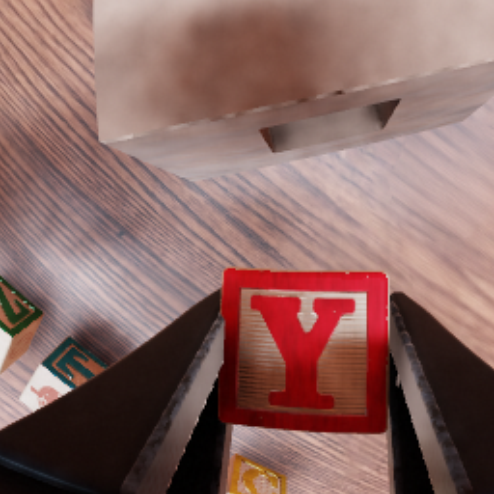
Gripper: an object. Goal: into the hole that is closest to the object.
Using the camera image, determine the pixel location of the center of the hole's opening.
(329, 129)
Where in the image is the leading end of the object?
(314, 273)
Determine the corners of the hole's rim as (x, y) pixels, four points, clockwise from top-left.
(257, 129), (401, 97), (383, 129), (273, 153)
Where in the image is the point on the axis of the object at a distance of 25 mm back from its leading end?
(312, 391)
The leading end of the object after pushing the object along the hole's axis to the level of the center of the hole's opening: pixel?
(282, 128)
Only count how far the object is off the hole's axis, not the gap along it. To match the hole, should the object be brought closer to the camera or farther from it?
Farther
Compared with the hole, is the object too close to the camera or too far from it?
Too close
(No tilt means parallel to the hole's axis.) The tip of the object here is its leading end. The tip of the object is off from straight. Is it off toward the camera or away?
away
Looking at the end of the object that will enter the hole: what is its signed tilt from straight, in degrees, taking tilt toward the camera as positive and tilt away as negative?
-8.2°
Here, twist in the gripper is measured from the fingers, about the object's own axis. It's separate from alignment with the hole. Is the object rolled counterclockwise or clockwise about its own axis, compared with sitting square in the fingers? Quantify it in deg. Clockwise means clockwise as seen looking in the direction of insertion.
Counterclockwise, 6.5°
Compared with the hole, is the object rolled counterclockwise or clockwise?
Counterclockwise
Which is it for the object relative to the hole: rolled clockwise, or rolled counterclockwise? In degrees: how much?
Counterclockwise, 6.2°
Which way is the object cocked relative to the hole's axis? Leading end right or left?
Right
